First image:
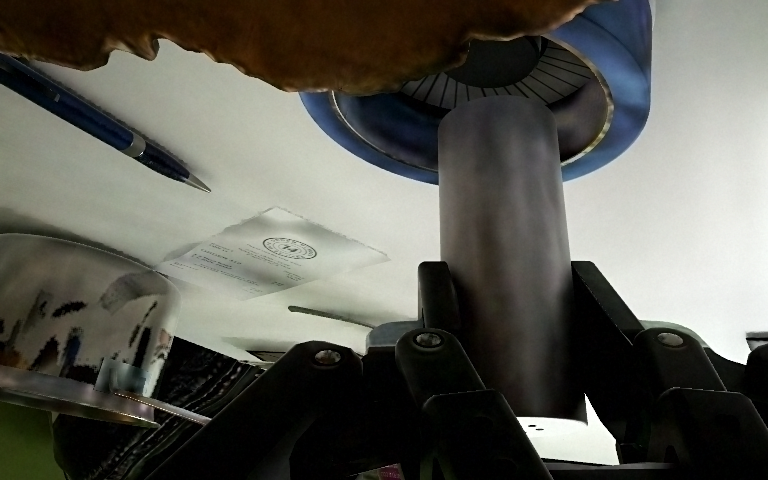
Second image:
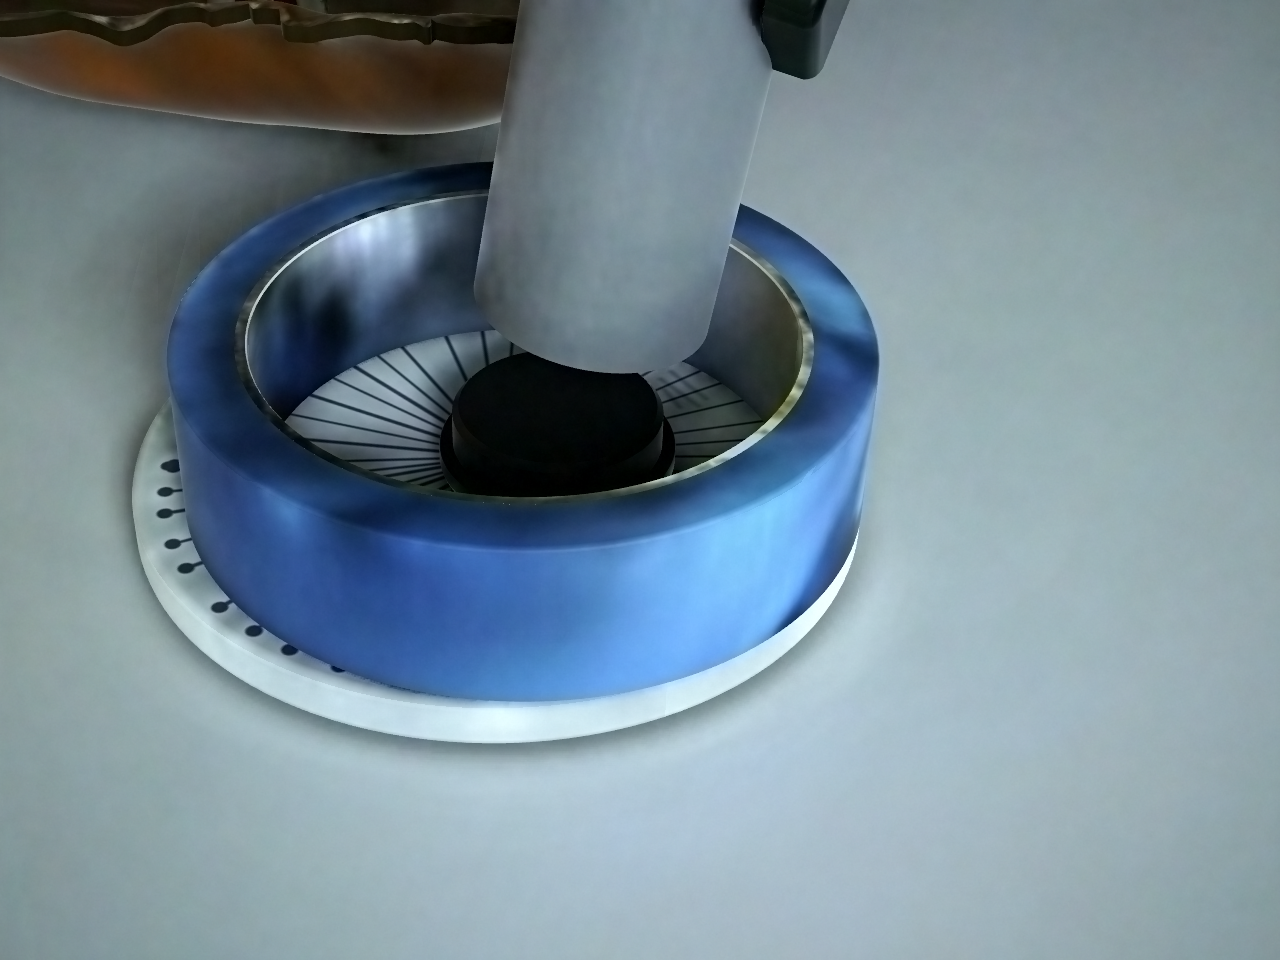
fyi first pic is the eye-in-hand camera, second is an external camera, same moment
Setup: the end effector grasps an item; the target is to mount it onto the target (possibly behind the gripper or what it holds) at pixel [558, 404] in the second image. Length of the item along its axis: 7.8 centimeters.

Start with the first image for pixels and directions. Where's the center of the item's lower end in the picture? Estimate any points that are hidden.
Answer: (496, 130)
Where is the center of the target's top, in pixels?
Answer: (484, 58)
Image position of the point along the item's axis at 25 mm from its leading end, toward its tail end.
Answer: (501, 213)
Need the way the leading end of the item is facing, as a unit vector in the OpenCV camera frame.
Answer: [0.01, -0.91, 0.41]
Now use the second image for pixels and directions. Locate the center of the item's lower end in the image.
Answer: (592, 303)
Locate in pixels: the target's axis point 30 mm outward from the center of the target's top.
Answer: (560, 215)
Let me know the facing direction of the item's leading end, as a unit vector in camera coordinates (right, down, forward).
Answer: [-0.19, 0.78, 0.60]
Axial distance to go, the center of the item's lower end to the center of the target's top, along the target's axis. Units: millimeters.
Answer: 20.0 mm
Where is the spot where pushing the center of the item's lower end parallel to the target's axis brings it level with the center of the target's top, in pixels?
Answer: (589, 426)
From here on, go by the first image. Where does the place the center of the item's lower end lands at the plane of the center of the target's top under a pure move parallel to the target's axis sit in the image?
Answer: (503, 69)
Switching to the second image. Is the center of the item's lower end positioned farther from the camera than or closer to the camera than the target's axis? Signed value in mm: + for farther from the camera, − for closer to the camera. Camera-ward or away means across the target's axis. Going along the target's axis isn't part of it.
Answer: -5.4
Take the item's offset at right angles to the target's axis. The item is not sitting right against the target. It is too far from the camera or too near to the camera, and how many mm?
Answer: Too near to the camera, by 5.4 mm.
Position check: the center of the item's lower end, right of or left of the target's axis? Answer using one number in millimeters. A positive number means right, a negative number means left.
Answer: +4.4
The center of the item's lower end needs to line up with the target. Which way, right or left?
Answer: left
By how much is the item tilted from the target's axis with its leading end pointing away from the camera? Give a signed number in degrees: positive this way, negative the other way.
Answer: +0.7
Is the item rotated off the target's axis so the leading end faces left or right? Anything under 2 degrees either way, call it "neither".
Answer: left
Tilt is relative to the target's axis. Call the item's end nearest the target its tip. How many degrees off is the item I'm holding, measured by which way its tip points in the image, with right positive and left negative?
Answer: -8.8°
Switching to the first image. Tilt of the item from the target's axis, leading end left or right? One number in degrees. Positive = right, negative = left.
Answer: -8.7
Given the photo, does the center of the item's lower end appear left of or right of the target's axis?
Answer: right
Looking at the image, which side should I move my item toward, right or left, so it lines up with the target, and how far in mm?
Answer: Left, 5.6 mm
